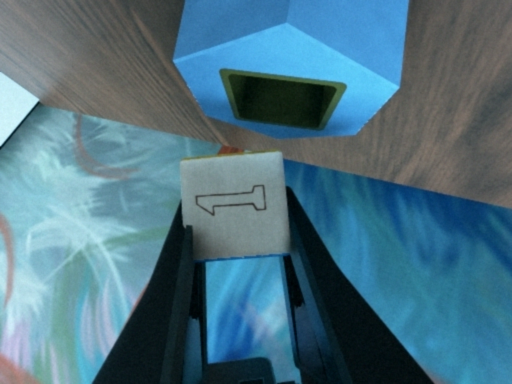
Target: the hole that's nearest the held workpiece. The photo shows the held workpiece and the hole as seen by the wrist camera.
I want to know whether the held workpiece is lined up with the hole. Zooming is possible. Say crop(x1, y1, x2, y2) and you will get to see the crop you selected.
crop(130, 10, 440, 320)
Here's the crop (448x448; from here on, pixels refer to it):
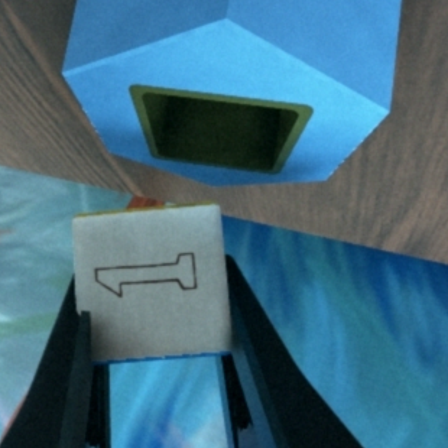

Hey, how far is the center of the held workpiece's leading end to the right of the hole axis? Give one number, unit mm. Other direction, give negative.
-11.6

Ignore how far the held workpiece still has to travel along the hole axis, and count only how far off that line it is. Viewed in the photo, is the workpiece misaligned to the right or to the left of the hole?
Left

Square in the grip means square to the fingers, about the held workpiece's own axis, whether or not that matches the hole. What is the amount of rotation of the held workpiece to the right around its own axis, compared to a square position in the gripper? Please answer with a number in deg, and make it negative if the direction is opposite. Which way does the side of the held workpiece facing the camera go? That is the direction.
-7

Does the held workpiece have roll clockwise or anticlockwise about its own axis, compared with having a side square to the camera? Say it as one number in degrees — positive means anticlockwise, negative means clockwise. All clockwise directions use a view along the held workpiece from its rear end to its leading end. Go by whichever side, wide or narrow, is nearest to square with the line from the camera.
6

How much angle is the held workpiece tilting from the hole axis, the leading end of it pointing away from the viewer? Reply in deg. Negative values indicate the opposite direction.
-1

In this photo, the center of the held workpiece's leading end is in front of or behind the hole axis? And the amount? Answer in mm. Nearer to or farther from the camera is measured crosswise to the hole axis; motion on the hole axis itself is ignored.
5.1 mm behind

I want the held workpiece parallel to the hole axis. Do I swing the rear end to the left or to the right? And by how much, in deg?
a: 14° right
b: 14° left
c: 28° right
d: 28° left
b

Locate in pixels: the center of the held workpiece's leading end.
[153, 221]

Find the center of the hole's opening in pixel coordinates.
[216, 137]

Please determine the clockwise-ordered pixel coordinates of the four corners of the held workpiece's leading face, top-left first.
[68, 213], [219, 199], [214, 227], [106, 237]

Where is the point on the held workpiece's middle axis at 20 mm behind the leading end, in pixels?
[159, 305]

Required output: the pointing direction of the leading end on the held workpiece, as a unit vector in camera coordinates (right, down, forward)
[-0.08, -0.99, 0.09]

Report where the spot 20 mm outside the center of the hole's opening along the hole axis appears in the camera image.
[203, 220]

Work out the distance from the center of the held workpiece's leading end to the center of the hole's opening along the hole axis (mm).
21.0

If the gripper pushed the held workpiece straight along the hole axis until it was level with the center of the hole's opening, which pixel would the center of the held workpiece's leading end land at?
[167, 138]
